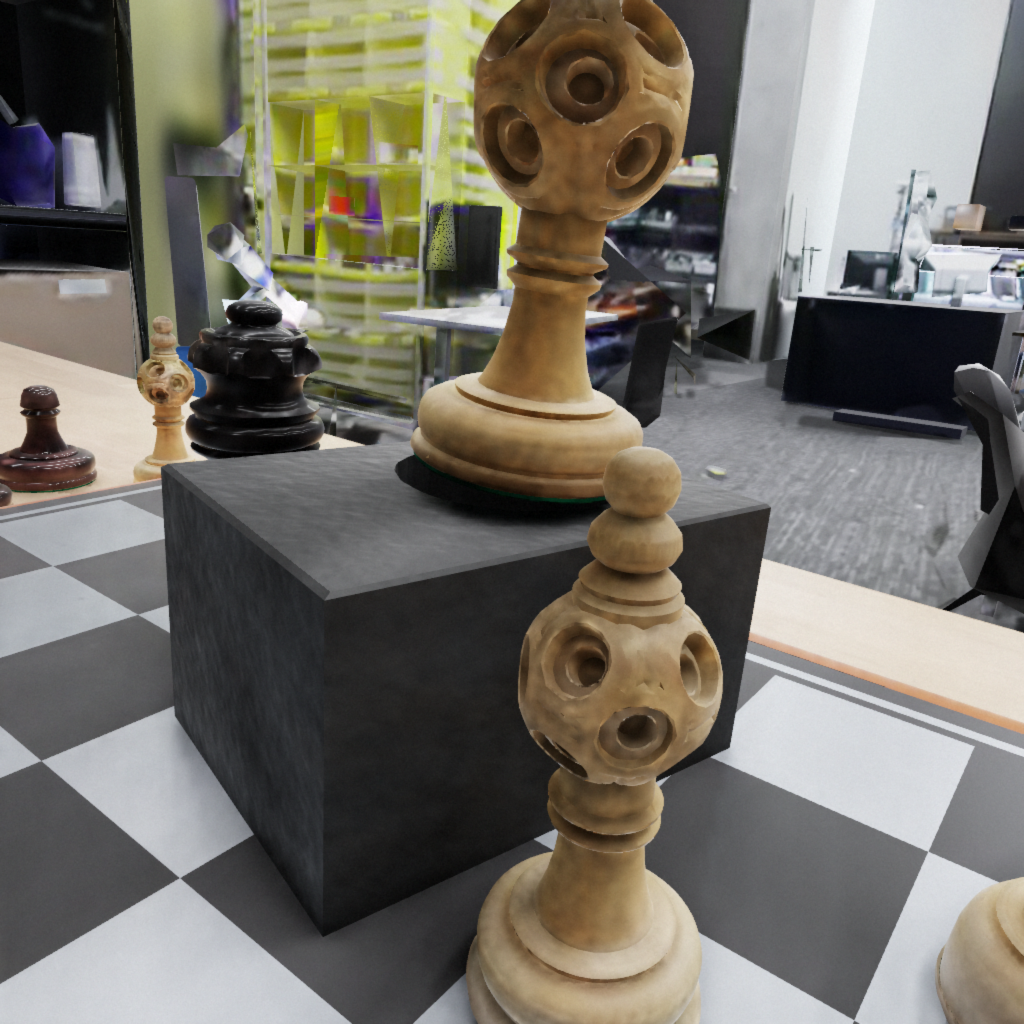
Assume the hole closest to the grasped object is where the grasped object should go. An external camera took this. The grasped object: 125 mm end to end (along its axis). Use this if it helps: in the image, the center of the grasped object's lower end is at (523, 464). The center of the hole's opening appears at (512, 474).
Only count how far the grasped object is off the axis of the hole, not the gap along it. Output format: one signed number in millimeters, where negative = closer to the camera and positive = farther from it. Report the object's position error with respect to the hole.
-10.2

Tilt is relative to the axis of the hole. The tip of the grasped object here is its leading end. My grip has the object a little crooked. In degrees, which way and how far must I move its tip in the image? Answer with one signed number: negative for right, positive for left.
-4.5°

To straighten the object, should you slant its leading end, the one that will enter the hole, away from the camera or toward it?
toward

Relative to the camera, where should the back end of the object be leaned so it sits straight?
Away from the camera

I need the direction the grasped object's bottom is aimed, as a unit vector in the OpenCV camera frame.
[-0.15, 0.93, 0.33]

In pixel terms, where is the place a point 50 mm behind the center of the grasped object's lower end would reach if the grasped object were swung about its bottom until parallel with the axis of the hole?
(549, 127)
